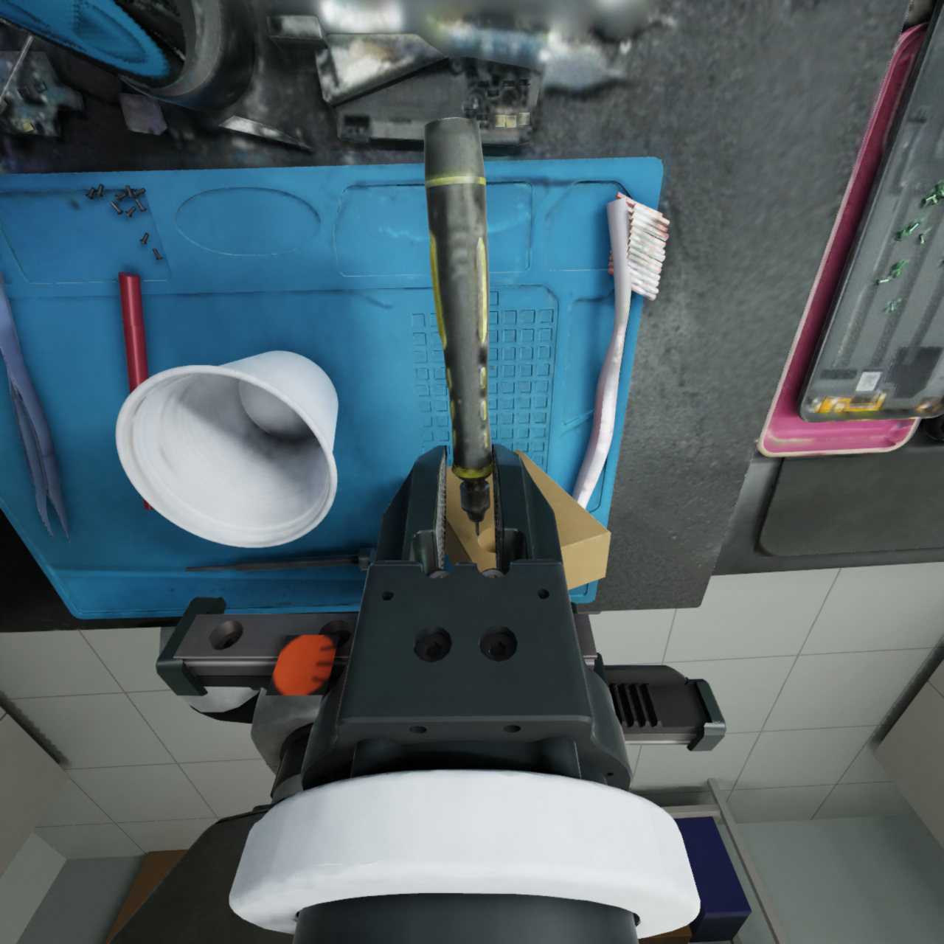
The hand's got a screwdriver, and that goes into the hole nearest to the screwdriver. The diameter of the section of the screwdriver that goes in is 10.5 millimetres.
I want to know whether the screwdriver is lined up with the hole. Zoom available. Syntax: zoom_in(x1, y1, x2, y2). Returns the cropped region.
zoom_in(420, 410, 580, 570)
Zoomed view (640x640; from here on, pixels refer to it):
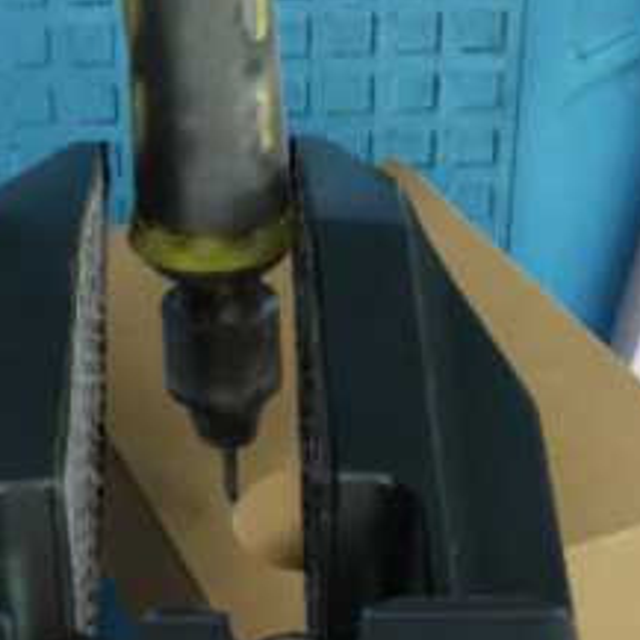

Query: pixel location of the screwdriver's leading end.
(232, 501)

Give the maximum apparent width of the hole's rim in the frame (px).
166 px

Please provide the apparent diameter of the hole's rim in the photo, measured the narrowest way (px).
106 px

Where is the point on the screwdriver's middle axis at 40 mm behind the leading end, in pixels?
(206, 99)

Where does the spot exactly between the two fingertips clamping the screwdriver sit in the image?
(215, 156)

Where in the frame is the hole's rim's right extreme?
(398, 514)

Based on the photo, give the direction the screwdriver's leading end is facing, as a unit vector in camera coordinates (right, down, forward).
[0.06, 0.90, 0.44]

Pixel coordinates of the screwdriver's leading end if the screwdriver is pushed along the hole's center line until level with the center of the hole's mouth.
(233, 523)

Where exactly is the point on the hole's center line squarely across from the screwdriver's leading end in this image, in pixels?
(314, 495)

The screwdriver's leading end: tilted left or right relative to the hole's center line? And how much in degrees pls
0°

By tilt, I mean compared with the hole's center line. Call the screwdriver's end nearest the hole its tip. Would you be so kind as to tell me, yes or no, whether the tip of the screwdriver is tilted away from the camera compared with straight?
No

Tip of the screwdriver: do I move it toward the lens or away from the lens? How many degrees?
Away from the lens, 5°
